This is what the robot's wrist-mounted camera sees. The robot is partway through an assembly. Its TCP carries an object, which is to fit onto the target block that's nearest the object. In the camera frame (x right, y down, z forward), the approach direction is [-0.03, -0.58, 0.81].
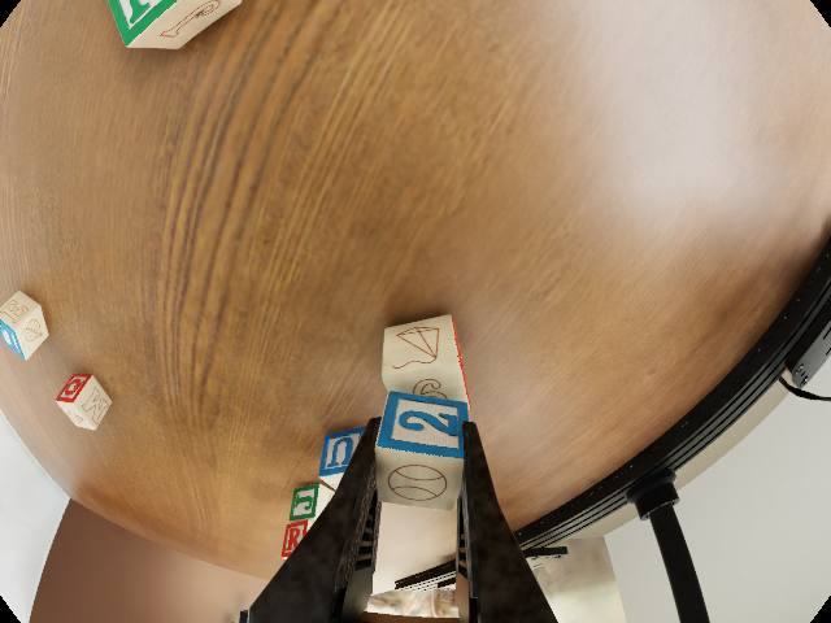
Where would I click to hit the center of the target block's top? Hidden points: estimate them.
(428, 396)
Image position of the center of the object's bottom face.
(422, 424)
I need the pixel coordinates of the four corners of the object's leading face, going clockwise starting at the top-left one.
(388, 388), (468, 400), (452, 454), (381, 444)
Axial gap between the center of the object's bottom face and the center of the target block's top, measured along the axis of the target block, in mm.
7 mm
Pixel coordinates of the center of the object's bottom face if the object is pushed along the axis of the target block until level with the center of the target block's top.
(422, 411)
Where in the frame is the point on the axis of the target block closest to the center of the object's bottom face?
(429, 410)
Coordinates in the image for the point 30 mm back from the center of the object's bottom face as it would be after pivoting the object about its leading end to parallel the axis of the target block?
(426, 493)
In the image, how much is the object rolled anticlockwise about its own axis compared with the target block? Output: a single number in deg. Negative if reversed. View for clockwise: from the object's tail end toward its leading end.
-22
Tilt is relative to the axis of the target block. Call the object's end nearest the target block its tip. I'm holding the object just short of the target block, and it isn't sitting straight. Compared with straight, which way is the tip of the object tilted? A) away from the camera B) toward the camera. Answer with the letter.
A
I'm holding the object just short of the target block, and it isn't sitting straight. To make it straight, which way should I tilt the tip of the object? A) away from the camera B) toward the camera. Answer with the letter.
B
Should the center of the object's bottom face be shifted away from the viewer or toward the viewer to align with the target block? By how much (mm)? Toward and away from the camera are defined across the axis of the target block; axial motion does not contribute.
toward, 9 mm
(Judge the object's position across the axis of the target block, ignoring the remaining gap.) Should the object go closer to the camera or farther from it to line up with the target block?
Closer
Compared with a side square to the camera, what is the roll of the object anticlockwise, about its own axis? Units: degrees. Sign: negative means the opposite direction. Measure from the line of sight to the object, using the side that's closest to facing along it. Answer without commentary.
-5
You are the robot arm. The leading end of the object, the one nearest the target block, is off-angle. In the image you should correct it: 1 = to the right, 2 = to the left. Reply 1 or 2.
2
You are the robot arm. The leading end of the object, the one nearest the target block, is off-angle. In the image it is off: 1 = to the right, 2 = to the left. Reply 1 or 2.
1
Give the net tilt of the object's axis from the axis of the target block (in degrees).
14°
